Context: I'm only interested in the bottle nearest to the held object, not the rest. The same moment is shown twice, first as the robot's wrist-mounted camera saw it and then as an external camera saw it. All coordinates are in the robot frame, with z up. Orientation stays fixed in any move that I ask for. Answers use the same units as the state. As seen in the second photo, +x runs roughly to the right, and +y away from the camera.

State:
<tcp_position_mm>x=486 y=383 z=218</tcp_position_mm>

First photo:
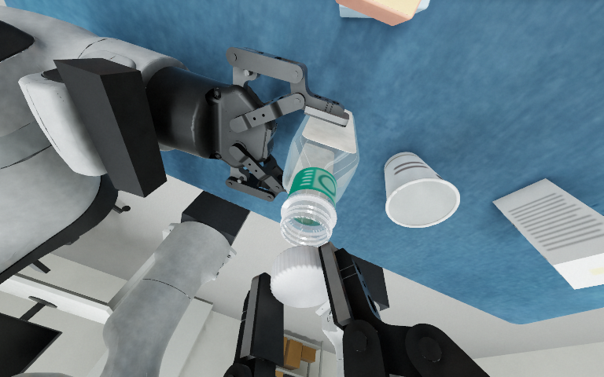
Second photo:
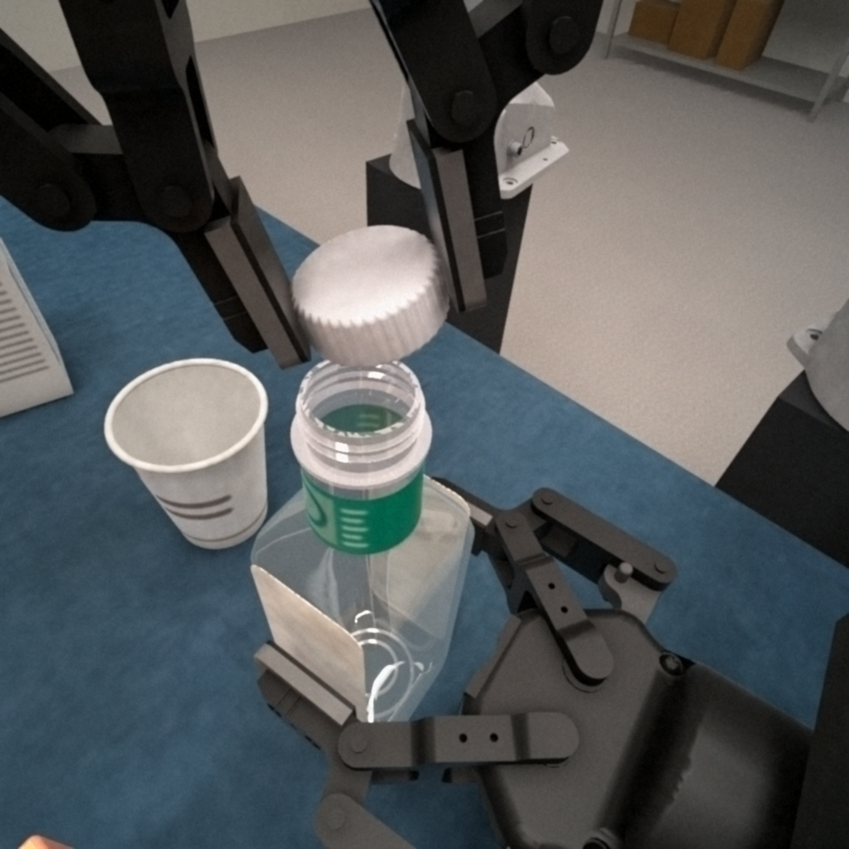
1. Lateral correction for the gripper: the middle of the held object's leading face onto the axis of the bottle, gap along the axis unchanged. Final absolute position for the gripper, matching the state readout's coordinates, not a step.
x=483 y=368 z=218
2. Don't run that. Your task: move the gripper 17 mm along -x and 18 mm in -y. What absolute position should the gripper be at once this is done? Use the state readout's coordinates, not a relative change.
x=469 y=365 z=218
